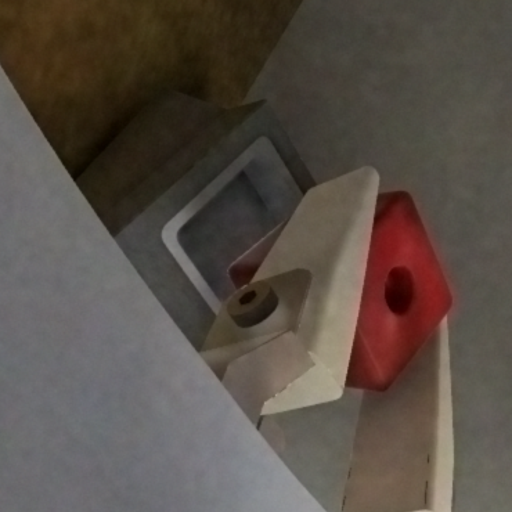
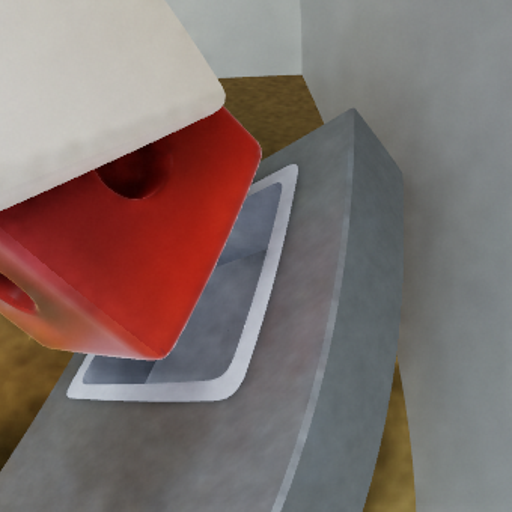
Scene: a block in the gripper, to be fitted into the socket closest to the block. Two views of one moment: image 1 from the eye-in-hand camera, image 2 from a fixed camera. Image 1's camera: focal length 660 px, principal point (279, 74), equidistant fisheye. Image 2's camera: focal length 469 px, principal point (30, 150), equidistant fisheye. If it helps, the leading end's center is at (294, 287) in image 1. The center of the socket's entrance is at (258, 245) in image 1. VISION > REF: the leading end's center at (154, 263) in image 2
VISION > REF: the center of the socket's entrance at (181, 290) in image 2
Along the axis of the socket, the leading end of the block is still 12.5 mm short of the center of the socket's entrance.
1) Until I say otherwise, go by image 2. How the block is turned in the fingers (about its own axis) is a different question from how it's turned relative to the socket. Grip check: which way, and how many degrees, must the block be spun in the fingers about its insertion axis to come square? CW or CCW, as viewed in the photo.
CCW 8°

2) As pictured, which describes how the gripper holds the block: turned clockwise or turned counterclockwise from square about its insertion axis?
It's held turned clockwise from square.

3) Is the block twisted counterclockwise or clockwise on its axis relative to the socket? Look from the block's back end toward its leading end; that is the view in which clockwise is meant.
clockwise

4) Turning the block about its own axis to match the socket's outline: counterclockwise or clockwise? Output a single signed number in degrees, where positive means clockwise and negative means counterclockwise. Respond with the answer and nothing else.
-8

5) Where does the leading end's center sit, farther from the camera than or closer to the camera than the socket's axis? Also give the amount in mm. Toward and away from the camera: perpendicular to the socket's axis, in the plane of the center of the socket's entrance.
closer, 11.2 mm

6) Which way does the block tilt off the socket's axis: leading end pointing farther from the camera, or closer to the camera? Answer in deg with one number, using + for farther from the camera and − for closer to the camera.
0

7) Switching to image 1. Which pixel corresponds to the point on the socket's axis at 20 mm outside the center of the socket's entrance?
(309, 244)

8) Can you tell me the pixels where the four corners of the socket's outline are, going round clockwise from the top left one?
(172, 234), (264, 147), (328, 253), (252, 345)

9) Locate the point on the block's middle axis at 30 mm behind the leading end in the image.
(385, 289)

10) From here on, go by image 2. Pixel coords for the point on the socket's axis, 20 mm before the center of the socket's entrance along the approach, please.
(101, 222)

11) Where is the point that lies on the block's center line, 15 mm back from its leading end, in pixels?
(81, 199)

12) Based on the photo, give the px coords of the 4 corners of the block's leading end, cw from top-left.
(143, 205), (271, 149), (171, 368), (49, 352)

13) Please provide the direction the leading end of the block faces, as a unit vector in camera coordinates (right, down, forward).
[0.75, 0.66, 0.05]

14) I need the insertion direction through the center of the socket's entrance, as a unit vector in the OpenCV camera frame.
[0.76, 0.65, 0.05]

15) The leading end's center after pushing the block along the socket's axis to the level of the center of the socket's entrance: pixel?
(207, 308)

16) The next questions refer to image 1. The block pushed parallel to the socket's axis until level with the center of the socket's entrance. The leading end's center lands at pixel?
(263, 286)
